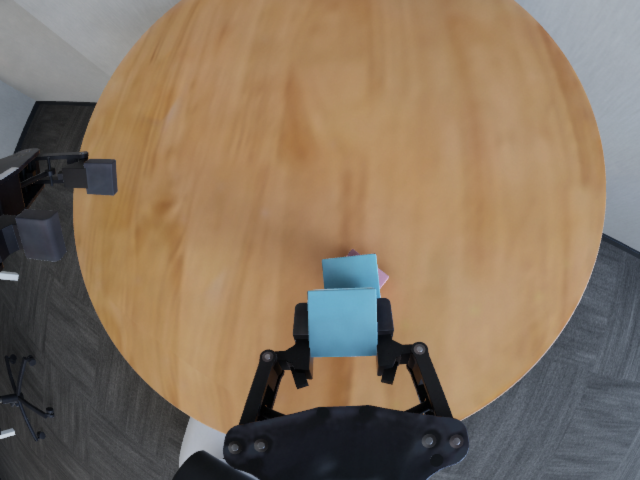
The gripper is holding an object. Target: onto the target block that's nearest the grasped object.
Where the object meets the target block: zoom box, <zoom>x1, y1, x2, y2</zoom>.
<zoom>260, 180, 450, 370</zoom>
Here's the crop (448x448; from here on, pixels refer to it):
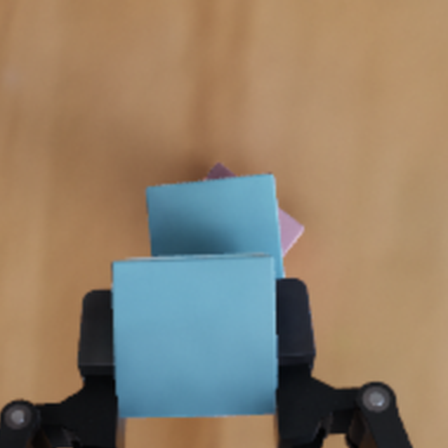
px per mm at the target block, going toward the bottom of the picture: 4.4
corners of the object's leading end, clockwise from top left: x=130, y=257, x=263, y=252, x=267, y=384, x=134, y=387
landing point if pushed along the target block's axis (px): x=200, y=319
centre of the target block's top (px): x=215, y=244
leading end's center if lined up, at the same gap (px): x=213, y=244
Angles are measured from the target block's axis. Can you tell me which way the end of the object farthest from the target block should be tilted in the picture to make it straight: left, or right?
Left
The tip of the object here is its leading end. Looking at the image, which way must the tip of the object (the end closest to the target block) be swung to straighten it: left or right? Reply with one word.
right
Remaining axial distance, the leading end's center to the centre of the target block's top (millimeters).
Unclear when looking along the axis: probably 0 to 14 mm. A side view would settle it.
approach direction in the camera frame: [0.17, 0.14, 0.98]
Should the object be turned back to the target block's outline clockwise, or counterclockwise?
counterclockwise
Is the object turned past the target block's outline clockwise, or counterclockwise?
clockwise
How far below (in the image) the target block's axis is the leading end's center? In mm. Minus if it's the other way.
17
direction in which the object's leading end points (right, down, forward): [0.10, 0.14, 0.99]
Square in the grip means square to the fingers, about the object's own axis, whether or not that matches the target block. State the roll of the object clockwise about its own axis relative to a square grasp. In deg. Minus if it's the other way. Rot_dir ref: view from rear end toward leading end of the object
1
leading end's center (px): x=198, y=321
